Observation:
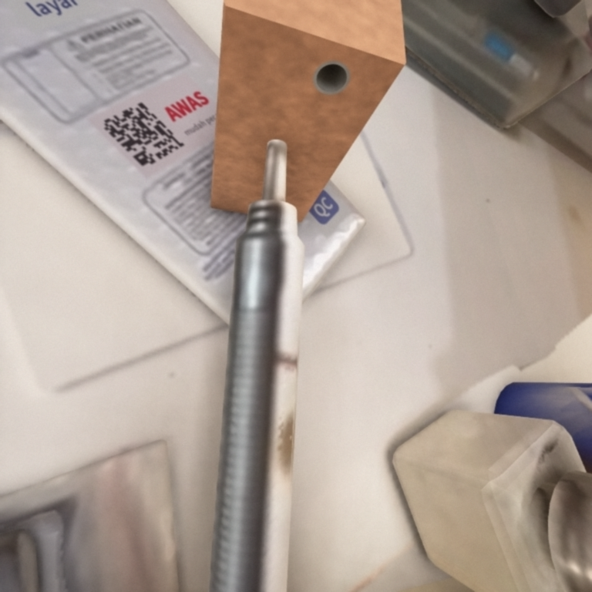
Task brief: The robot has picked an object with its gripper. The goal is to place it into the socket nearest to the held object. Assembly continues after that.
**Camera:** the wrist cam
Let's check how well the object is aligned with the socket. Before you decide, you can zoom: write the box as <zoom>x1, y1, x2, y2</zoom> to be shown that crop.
<zoom>180, 30, 420, 270</zoom>
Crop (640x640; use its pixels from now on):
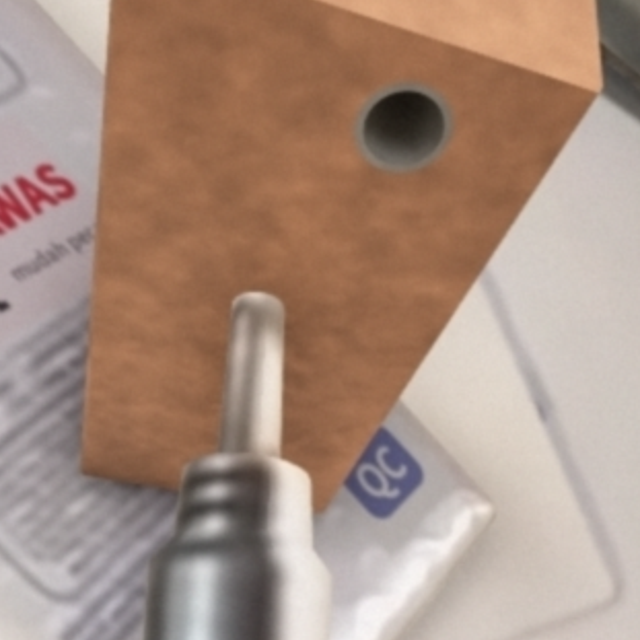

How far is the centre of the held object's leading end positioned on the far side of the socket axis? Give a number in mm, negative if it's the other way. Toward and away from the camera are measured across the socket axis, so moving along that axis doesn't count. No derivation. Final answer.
12

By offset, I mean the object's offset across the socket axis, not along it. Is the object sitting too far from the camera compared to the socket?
Yes

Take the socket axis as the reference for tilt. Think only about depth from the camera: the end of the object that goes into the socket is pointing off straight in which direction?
Toward the camera

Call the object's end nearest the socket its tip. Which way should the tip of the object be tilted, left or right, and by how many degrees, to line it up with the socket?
Left, 2 degrees

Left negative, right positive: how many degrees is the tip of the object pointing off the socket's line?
2°

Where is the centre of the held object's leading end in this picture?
(258, 307)

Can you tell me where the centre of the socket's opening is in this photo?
(403, 129)

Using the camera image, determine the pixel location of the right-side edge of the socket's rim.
(444, 130)

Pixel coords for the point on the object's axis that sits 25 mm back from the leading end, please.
(241, 561)

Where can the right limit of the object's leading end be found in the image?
(285, 308)

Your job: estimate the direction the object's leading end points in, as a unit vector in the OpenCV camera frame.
[0.06, -0.99, 0.11]

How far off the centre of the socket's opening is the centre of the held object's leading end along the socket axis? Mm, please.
7 mm

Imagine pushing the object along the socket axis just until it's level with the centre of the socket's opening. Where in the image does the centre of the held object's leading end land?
(261, 243)

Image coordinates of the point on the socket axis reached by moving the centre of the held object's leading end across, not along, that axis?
(404, 201)
